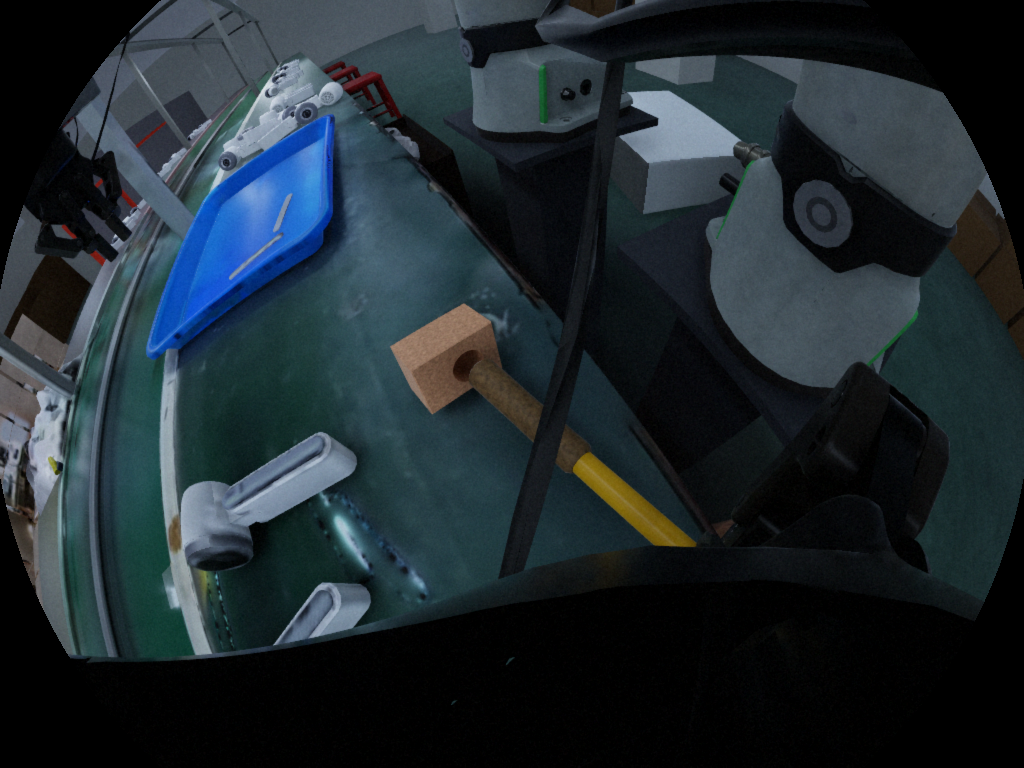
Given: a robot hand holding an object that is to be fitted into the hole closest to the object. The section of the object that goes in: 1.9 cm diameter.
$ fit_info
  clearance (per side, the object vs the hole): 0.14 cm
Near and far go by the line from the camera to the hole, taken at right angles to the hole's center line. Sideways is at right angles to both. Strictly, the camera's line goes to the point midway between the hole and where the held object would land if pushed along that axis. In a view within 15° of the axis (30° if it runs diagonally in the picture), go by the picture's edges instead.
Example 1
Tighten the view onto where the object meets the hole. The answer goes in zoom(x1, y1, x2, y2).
zoom(440, 310, 570, 440)
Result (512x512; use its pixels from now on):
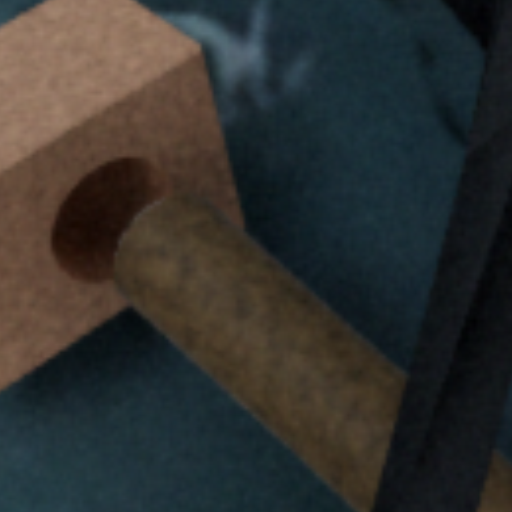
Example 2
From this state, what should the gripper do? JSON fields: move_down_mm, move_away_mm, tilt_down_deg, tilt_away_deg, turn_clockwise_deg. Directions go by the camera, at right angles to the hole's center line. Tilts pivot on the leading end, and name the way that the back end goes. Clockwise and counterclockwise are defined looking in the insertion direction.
{"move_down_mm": 2.1, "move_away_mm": -0.5, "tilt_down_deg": 0, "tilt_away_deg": -1, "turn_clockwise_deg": 0}
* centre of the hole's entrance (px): (113, 221)
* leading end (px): (156, 240)
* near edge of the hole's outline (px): (74, 186)
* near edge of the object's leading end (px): (128, 215)
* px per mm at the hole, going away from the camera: 4.6
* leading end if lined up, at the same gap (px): (145, 249)
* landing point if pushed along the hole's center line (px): (124, 212)
